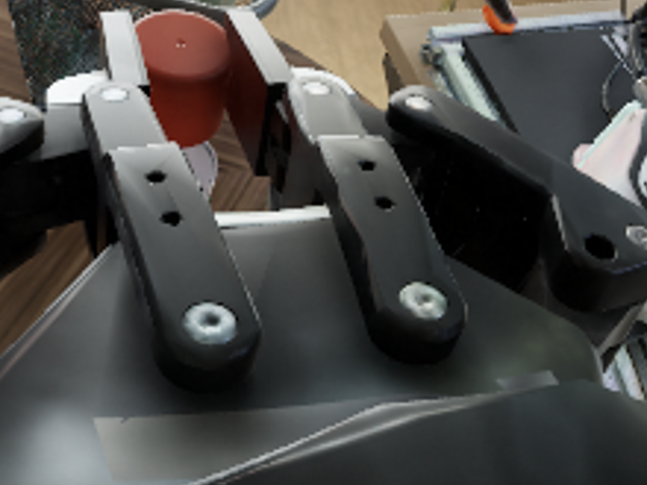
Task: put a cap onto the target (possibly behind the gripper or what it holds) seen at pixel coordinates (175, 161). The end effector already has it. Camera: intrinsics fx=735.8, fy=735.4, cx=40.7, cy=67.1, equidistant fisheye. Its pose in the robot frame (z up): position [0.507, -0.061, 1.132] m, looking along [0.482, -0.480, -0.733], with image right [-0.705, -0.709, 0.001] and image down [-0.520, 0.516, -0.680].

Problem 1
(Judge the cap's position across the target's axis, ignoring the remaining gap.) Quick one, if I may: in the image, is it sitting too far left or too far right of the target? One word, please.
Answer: left
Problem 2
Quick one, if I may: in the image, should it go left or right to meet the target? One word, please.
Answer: right
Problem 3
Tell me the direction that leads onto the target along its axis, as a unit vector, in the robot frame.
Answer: [0.00, 0.00, -1.00]
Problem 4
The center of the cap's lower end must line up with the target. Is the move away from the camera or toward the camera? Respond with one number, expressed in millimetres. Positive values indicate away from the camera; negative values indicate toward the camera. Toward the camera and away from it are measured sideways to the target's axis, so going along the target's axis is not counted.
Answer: 0.0
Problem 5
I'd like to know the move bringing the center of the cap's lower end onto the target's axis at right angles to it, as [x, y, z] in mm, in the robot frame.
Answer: [-3.7, -2.0, 0.0]
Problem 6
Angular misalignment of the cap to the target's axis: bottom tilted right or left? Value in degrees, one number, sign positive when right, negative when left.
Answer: 2
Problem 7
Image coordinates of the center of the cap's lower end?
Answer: x=170, y=109
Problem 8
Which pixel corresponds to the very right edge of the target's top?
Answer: x=218, y=170
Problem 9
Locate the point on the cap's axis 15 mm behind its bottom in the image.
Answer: x=177, y=64
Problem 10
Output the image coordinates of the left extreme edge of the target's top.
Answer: x=132, y=151
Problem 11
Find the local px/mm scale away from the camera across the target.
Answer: 3.0
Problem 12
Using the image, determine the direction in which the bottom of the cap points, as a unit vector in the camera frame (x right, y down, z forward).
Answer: [0.01, 0.73, 0.68]
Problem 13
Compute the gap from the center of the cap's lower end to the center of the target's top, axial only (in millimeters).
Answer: 20.1
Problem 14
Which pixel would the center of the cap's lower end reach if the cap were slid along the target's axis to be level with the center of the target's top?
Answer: x=160, y=157
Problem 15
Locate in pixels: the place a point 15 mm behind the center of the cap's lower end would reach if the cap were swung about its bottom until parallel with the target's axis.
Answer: x=178, y=67
